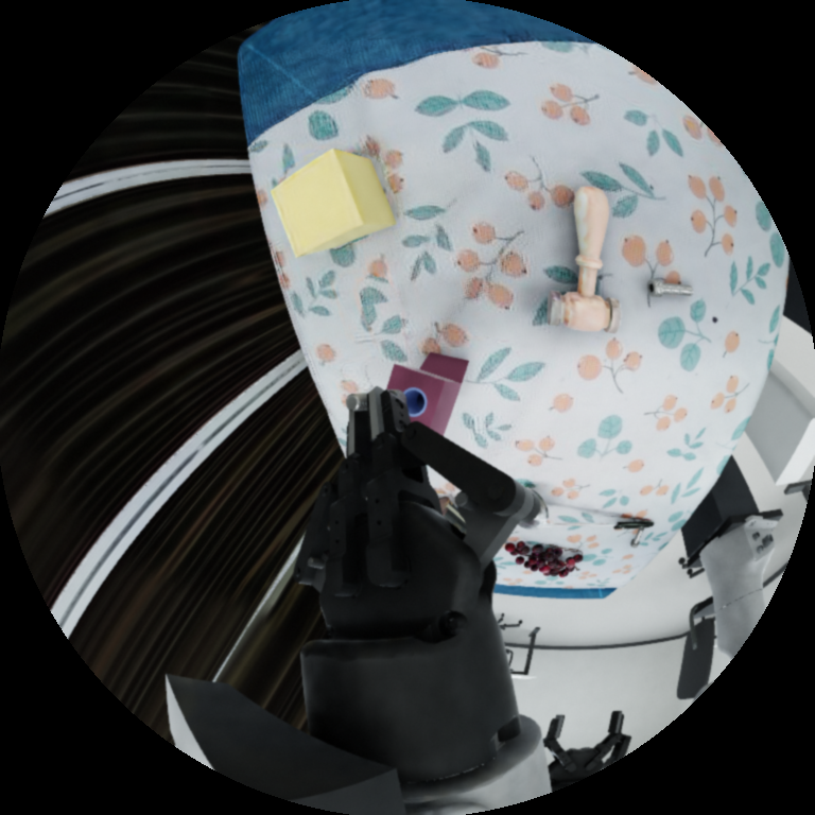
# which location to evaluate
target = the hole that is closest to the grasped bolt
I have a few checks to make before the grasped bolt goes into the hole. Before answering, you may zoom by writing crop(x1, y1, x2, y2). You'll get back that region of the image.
crop(330, 350, 440, 460)
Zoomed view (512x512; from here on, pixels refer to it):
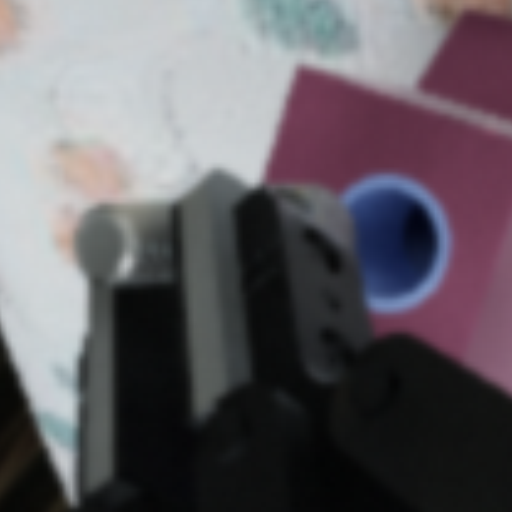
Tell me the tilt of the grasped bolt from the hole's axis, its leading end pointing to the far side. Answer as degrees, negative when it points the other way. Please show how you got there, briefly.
Leading end at [312, 239]
30 mm back along its center line: [195, 242]
If it were straight, that would be at [212, 246]
The difference has a component of 17.5 px to the far side
At about 6.7 px/mm, that's 17.5 / 6.7 = 2.6 mm
Its tail end leans asin(2.6 / 30) = 5° that way, so its leading end points to the near side
=> -5
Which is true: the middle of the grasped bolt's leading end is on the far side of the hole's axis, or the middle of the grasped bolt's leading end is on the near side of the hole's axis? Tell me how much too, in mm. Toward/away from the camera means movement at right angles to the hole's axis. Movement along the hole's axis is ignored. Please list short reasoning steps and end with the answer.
Leading end at [312, 239], hole at [386, 243]
Gap along the axis ≈ 15.2 mm
Pushed straight in, it lands at [353, 236]
Its miss has a component of 31.6 px to the far side
Scale that way ≈ 5.81 px/mm
Offset = 31.6 / 5.81 = 5.4 mm
=> far side, 5.4 mm
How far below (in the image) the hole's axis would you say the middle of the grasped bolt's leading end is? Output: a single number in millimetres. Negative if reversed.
-1.5
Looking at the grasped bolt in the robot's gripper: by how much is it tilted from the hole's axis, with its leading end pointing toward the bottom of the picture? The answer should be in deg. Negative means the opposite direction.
1
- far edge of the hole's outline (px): [335, 247]
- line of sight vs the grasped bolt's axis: 30 deg
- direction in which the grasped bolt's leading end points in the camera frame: [0.48, -0.03, 0.88]
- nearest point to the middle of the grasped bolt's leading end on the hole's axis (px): [347, 246]
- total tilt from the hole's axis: 5 deg
